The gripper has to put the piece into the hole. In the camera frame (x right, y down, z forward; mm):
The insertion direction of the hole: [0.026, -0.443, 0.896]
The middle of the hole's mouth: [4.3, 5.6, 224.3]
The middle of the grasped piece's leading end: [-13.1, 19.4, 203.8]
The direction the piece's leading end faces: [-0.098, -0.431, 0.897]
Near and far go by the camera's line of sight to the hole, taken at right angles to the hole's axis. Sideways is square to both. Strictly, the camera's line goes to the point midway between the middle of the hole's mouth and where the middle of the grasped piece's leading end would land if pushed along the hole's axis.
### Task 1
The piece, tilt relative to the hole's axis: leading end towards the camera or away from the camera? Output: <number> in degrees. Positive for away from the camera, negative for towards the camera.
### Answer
1
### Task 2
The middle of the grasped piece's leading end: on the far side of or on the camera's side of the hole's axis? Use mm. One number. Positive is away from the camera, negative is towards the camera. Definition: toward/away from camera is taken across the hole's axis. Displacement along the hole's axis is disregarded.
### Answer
4.8
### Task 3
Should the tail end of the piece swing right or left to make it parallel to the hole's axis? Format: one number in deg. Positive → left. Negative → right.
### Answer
7
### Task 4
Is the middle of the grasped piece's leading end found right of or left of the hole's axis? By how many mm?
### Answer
left, 16.4 mm
